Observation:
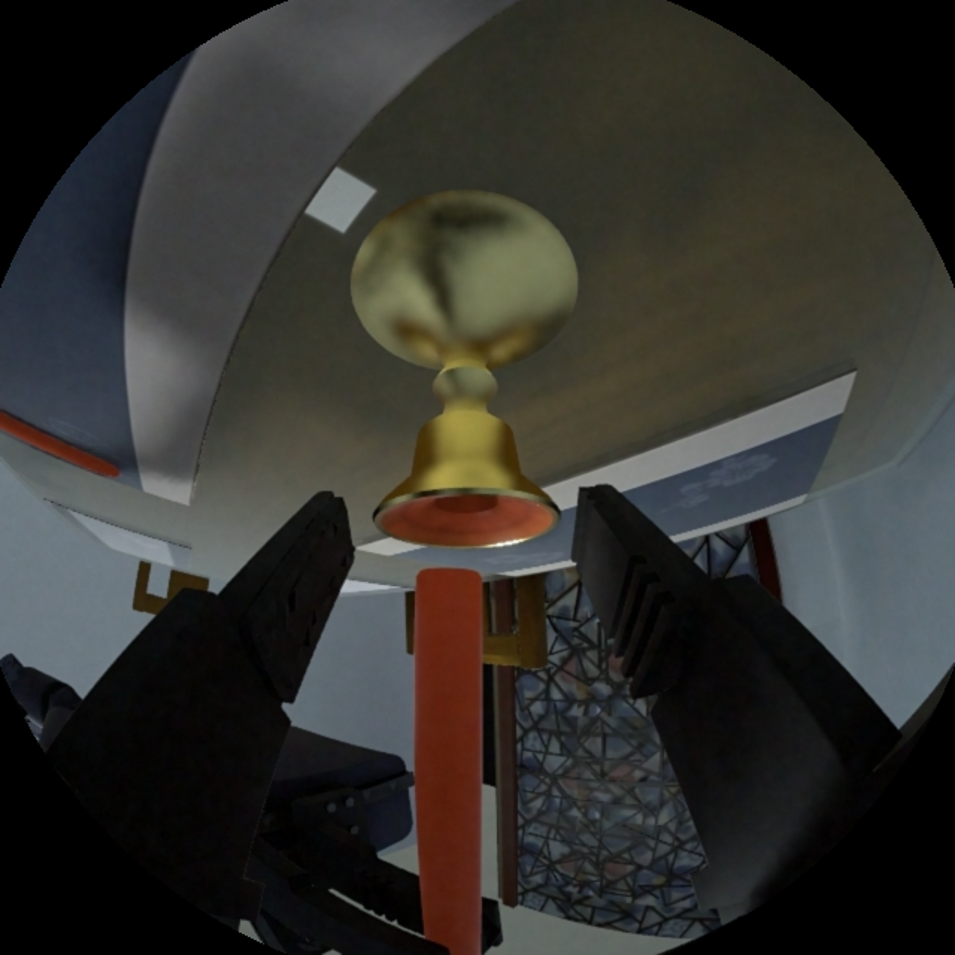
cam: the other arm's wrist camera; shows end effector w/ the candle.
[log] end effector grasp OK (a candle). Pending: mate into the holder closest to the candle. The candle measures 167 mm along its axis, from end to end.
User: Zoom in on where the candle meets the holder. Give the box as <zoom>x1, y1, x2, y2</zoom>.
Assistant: <zoom>260, 400, 610, 750</zoom>
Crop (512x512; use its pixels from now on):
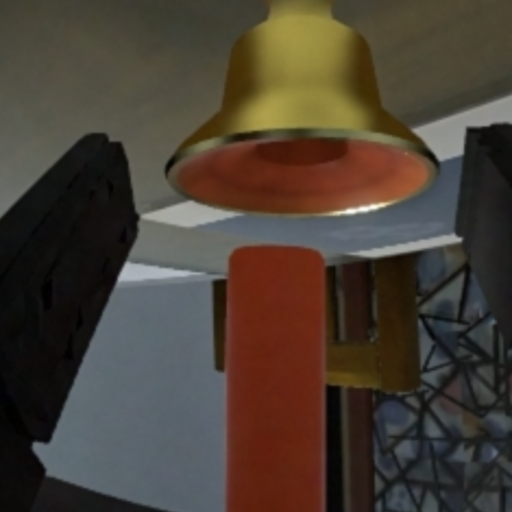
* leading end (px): (276, 252)
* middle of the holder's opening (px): (302, 186)
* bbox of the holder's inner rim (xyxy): [181, 143, 423, 214]
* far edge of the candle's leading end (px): (278, 259)
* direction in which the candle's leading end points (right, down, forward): [0.00, -0.91, 0.42]
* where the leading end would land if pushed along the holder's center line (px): (276, 183)
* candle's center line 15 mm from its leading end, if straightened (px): (278, 376)
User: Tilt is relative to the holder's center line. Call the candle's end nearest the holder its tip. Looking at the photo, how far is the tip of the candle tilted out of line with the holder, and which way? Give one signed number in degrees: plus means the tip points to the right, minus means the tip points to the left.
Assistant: 2°
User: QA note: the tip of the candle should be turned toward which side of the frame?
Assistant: Left
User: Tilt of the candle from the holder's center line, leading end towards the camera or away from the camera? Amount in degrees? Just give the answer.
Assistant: 0°
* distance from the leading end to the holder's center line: 4 mm
